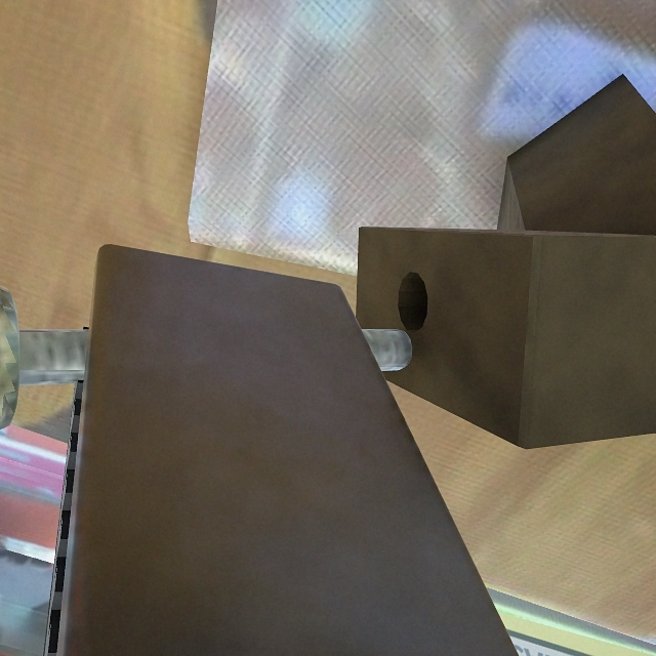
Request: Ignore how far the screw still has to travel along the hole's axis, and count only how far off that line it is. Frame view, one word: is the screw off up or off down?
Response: down
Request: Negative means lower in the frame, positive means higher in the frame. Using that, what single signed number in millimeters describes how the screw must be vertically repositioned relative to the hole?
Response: +5.5 mm
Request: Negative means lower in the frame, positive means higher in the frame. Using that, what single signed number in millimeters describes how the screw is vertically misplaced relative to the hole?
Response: -5.5 mm
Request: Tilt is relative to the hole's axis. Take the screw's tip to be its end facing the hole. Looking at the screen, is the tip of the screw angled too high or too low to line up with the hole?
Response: Too low
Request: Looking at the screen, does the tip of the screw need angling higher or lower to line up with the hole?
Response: Higher
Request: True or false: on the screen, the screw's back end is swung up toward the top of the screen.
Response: True
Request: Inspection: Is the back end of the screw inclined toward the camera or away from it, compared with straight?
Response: The back end is inclined 10° toward the camera.
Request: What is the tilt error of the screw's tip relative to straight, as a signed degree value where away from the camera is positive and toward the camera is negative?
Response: +10°
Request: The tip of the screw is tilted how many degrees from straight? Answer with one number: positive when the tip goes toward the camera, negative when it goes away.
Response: -10°
